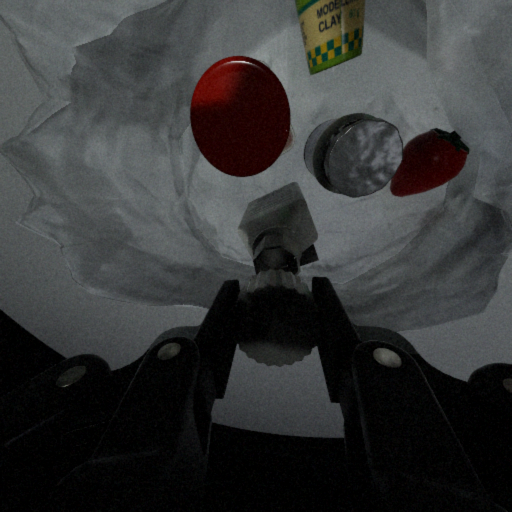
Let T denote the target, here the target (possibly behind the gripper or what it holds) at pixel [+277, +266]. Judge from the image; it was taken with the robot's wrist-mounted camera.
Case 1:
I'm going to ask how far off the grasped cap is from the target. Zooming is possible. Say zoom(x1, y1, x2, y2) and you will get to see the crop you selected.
zoom(200, 250, 370, 420)
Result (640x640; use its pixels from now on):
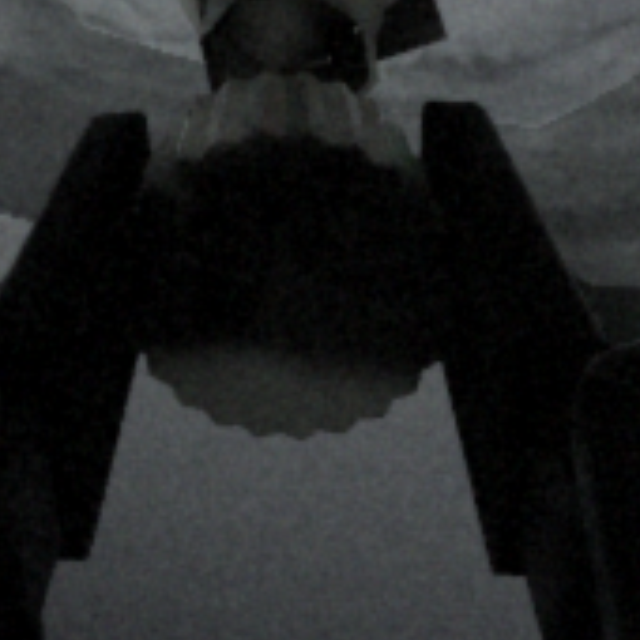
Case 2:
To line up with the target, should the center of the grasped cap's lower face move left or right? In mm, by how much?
0.7 mm right
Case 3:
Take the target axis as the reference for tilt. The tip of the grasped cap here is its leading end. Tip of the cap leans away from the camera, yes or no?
Yes
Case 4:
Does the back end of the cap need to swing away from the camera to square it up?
Yes
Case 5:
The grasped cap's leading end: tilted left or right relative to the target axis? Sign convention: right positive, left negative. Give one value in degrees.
-0.4
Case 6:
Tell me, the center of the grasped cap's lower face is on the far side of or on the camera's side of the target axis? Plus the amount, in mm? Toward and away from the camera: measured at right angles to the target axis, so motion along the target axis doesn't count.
0.2 mm to the camera's side
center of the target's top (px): x=290, y=62
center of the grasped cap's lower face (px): x=283, y=205
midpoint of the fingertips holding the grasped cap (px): x=283, y=177
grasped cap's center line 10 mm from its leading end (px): x=282, y=247
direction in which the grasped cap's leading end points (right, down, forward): [0.09, -0.21, 0.97]
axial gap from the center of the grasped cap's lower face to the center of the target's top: 30.7 mm
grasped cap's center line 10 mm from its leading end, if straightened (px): x=282, y=272
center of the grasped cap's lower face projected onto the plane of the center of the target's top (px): x=285, y=61
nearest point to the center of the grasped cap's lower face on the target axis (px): x=288, y=207
